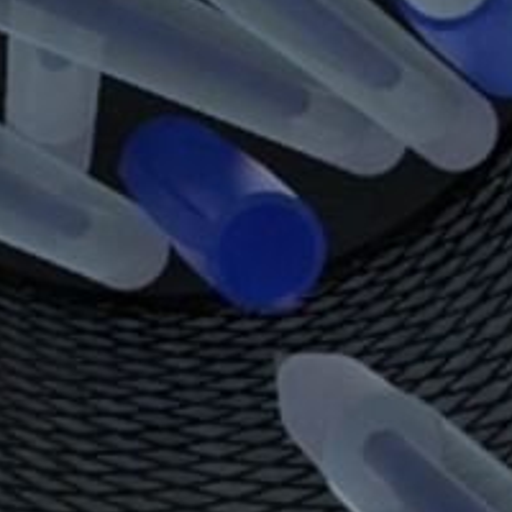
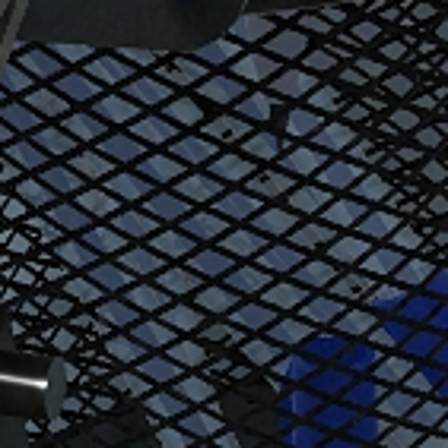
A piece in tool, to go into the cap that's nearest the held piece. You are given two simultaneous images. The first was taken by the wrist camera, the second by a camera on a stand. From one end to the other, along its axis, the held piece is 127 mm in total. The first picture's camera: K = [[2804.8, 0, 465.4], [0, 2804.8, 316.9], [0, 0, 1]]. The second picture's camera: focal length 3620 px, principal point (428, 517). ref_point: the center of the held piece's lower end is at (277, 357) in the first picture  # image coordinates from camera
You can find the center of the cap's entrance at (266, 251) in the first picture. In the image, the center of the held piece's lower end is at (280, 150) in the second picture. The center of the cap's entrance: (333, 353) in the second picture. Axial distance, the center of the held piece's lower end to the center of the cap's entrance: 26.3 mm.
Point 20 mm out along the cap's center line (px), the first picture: (331, 313)
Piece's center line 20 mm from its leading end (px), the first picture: (361, 432)
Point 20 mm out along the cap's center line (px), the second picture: (326, 191)
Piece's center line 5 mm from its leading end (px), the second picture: (279, 107)
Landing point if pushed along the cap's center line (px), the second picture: (290, 365)
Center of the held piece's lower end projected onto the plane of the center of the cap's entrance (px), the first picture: (197, 270)
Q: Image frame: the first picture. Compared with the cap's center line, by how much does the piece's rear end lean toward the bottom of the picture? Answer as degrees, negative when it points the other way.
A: -1.3
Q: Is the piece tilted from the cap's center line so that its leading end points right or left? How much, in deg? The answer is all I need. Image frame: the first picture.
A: 1.4° left
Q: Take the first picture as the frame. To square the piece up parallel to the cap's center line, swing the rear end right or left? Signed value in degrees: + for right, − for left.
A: -1.4
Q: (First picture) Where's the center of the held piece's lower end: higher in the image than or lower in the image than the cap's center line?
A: Lower
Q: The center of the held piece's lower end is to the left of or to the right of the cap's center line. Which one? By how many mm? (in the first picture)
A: 5 mm left
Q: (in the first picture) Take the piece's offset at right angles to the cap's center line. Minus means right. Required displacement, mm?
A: -5 mm
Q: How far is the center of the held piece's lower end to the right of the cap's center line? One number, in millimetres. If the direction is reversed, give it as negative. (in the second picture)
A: -5
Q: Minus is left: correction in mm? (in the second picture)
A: 5 mm
